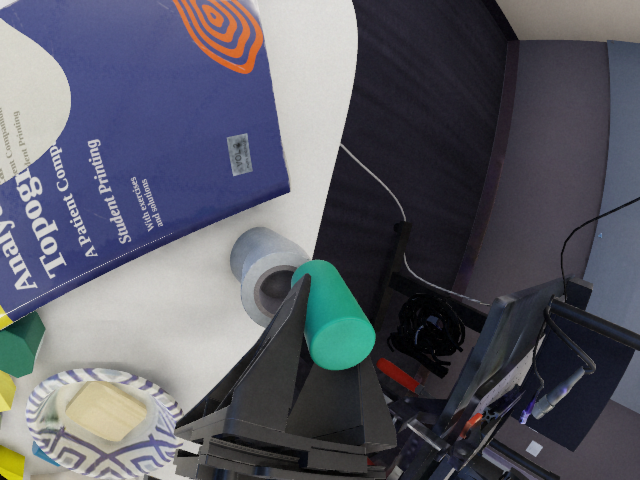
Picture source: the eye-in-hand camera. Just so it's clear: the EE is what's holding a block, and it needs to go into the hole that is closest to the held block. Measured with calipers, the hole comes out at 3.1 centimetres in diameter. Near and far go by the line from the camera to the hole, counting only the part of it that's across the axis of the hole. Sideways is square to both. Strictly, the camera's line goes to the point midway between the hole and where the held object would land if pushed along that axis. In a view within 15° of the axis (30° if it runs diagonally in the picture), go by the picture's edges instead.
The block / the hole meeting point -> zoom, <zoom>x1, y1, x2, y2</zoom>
<zoom>220, 200, 380, 360</zoom>
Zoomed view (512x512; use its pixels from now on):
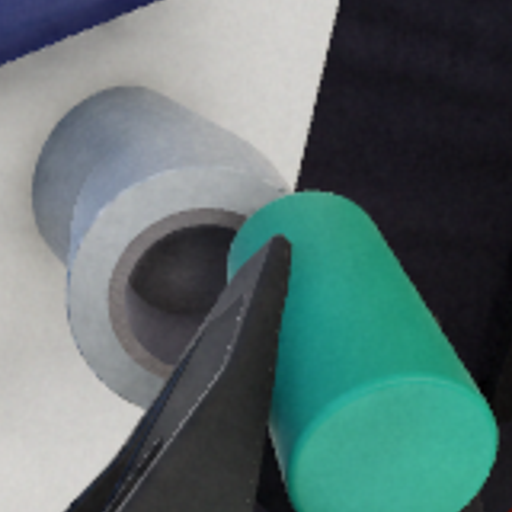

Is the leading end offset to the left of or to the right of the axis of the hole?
right

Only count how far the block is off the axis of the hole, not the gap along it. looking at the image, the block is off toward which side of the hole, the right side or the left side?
the right side

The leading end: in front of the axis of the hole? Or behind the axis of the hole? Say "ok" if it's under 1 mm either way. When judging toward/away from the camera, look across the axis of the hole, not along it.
in front

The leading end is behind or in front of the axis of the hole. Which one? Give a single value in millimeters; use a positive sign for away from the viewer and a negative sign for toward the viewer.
-3.1

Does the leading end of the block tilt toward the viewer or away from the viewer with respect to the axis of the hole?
toward
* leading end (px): (304, 261)
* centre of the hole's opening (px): (203, 299)
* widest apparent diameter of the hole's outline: 158 px
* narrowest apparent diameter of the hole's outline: 144 px
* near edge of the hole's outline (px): (171, 231)
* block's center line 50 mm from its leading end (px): (377, 418)
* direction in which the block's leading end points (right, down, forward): [-0.22, -0.32, 0.92]
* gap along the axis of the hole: 10.9 mm
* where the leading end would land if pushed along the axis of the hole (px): (293, 243)
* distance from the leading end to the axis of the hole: 20.7 mm
